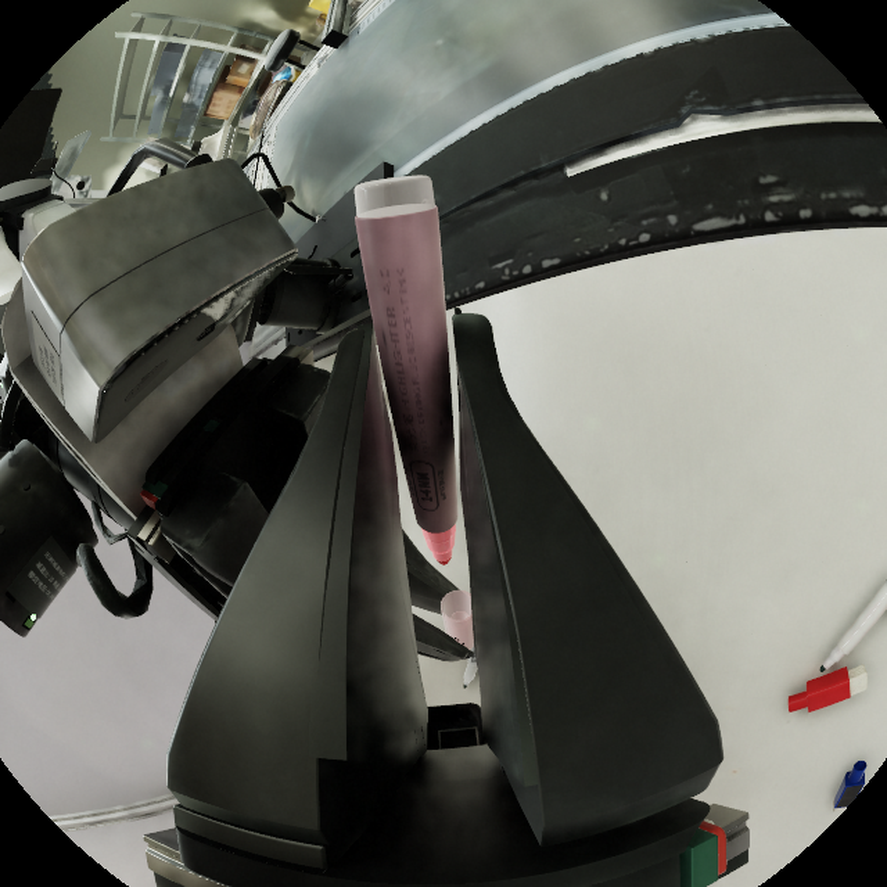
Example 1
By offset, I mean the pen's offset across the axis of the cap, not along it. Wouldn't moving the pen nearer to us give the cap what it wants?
Yes
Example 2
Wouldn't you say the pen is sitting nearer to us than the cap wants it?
No
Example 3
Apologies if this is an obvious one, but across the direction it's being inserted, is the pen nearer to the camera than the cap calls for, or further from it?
further
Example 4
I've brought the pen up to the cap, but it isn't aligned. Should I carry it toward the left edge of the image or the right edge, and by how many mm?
The right edge, 2.9 mm
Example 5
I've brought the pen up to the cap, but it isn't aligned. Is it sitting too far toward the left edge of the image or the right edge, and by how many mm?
The left edge, 2.9 mm
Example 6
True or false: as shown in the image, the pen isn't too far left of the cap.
False
